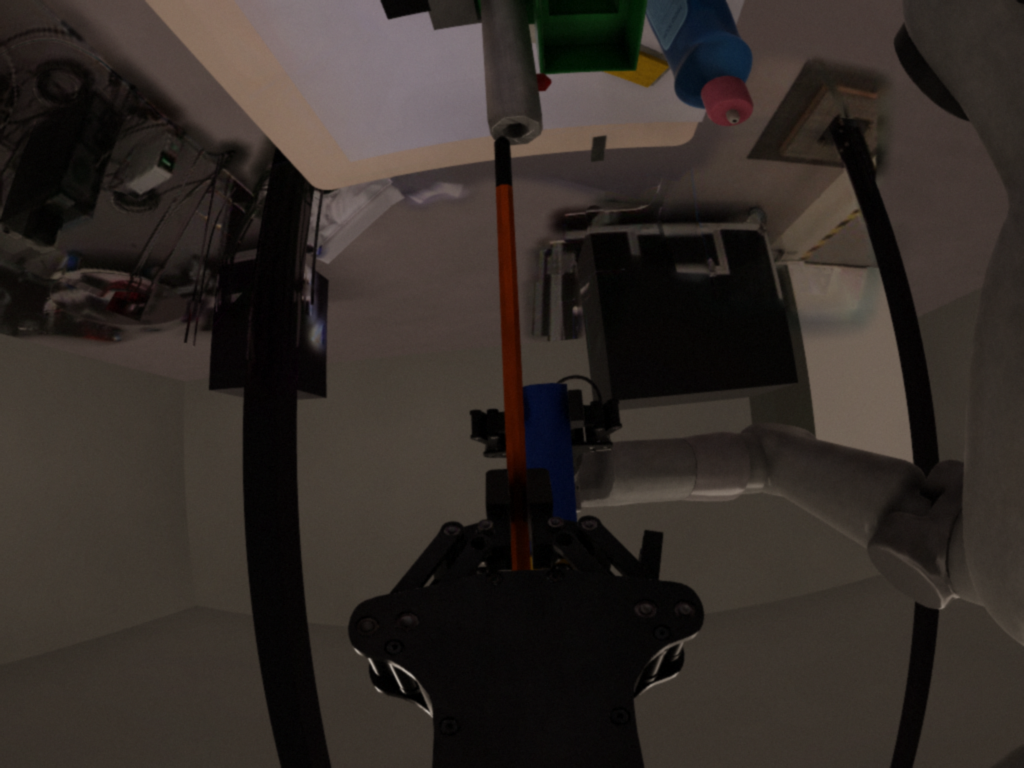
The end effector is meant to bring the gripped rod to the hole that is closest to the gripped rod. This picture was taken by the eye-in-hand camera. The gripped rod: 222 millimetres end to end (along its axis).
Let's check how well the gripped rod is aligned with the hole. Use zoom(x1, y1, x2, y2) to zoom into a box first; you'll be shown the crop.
zoom(450, 100, 550, 200)
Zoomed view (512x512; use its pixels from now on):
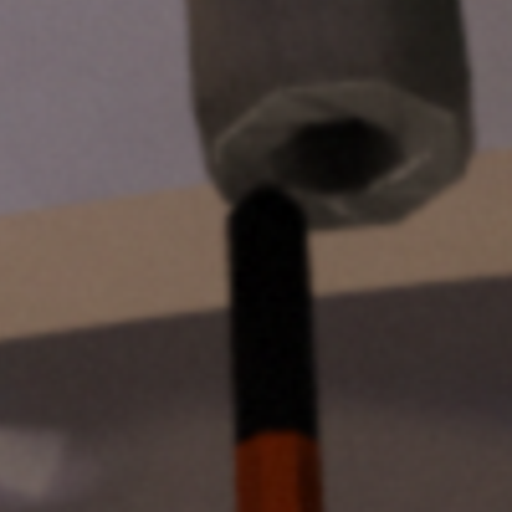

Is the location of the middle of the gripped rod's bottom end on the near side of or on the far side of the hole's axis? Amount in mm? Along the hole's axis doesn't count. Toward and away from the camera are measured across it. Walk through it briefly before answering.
Leading end at (265, 199), hole at (339, 160)
Gap along the axis ≈ 1.0 mm
Pushed straight in, it lands at (265, 190)
Its miss has a component of 23.7 px to the far side
Scale that way ≈ 6.83 px/mm
Offset = 23.7 / 6.83 = 3.5 mm
So: Far side, 3.5 mm

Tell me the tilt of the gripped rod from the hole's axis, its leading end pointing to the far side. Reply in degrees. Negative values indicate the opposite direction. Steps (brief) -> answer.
Leading end at (265, 199)
20 mm back along its center line: (273, 380)
If it were straight, that would be at (279, 381)
The difference has a component of 1.7 px to the near side
At about 6.42 px/mm, that's 1.7 / 6.42 = 0.3 mm
Its back end leans asin(0.3 / 20) = 1° that way, so its leading end points to the far side
So: 1

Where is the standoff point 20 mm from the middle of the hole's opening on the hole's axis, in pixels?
(357, 342)

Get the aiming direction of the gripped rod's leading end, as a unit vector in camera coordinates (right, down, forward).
[-0.04, -0.98, 0.17]
